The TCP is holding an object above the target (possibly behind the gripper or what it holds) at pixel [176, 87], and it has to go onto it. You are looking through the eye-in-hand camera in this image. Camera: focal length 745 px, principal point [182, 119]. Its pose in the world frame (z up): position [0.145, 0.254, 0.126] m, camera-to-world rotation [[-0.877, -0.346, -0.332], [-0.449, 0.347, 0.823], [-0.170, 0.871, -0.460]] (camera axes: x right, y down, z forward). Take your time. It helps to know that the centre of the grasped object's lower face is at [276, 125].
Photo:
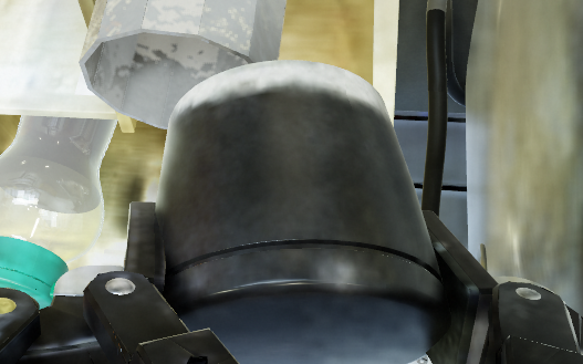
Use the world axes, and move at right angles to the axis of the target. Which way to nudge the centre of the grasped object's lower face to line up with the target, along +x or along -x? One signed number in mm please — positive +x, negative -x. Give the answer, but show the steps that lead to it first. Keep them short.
Move right ≈ -25.1 mm, along [-0.90, -0.43, 0.00]
Move to the far side ≈ 6.9 mm, along [-0.43, 0.90, 0.00]
x: -25.1 × -0.9 + 6.9 × -0.43 = 19.6 mm
=> +19.6

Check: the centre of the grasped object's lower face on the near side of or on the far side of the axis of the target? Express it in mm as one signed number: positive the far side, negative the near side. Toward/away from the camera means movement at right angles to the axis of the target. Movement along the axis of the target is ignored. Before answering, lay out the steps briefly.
Leading end at [276, 125], target at [176, 87]
Gap along the axis ≈ 9.5 mm
Pushed straight on, it lands at [280, 90]
Its miss has a component of 14.3 px to the near side
Scale that way ≈ 2.07 px/mm
Offset = 14.3 / 2.07 = 6.9 mm
=> -6.9

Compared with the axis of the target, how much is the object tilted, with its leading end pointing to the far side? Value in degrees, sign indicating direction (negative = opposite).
+6

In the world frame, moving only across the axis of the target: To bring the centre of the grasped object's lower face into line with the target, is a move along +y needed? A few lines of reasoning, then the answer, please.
Move right ≈ -25.1 mm, along [-0.90, -0.43, 0.00]
Move to the far side ≈ 6.9 mm, along [-0.43, 0.90, 0.00]
y: -25.1 × -0.43 + 6.9 × 0.9 = 17.0 mm
=> Yes

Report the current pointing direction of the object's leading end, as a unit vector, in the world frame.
[0.09, 0.17, -0.98]

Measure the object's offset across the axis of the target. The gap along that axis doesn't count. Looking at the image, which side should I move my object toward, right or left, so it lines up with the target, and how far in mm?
Left, 25.1 mm

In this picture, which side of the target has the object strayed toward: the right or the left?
It has strayed toward the right.

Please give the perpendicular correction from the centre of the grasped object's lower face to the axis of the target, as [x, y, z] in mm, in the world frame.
[19.8, 17.0, 0.0]
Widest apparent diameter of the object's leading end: 218 px
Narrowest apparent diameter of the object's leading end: 120 px
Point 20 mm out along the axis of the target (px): [161, 159]
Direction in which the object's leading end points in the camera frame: [0.01, -0.83, 0.56]
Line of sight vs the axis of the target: 60°
